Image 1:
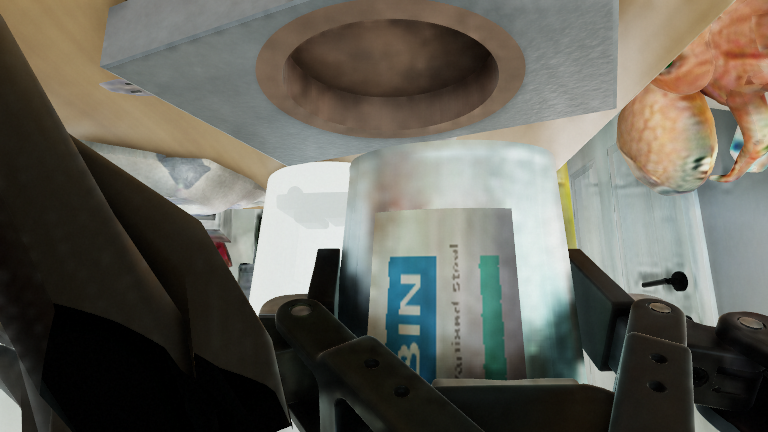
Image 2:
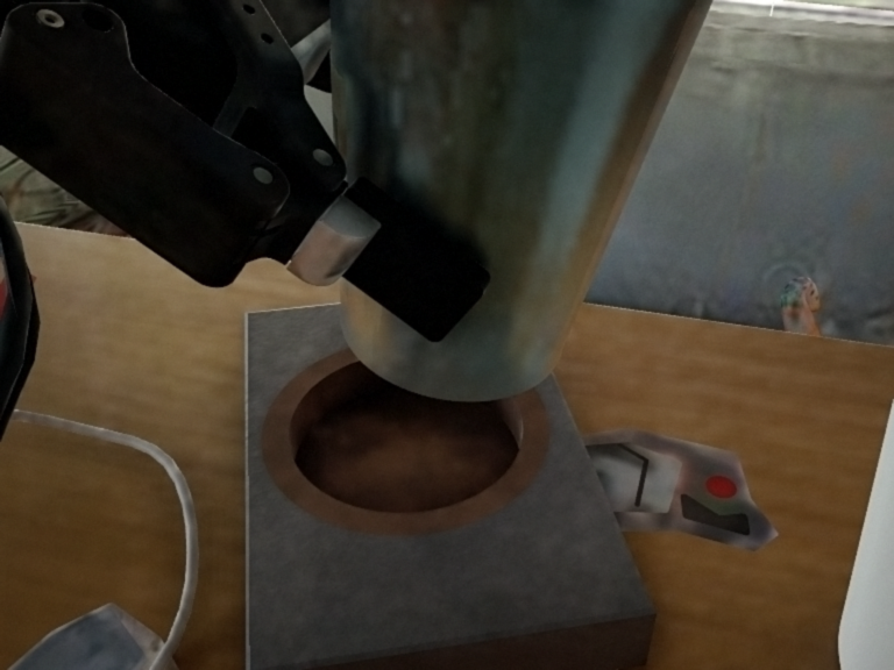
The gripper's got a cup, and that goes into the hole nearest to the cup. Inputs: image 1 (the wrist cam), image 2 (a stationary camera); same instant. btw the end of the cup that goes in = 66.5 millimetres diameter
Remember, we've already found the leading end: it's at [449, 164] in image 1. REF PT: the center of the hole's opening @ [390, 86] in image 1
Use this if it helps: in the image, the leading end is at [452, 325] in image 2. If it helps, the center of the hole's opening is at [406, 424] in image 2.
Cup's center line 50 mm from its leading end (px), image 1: [453, 321]
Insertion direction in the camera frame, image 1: [0.00, -0.97, 0.25]
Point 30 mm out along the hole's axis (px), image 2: [403, 341]
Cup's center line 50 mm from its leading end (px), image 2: [480, 171]
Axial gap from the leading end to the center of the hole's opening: 23.1 mm
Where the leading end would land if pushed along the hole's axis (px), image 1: [447, 99]

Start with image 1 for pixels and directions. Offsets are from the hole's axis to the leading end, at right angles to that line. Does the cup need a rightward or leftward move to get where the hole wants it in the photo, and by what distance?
Leftward, 18.5 mm

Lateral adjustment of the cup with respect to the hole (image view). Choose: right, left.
Left
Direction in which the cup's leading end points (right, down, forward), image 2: [-0.14, 0.77, 0.62]
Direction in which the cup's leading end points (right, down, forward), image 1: [-0.01, -1.00, 0.10]
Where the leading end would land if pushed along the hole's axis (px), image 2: [452, 387]
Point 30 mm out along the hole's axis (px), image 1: [390, 176]

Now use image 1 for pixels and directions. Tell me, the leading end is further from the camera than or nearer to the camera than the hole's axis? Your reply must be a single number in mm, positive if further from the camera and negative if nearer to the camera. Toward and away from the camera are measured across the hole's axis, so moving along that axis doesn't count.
10.3

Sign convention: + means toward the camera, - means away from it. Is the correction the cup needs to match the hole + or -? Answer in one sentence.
The correction is +.

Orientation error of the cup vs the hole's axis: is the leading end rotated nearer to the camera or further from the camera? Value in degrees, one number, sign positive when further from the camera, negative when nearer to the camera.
-8.6

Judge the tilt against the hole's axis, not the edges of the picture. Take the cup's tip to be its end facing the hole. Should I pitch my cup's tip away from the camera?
Yes.
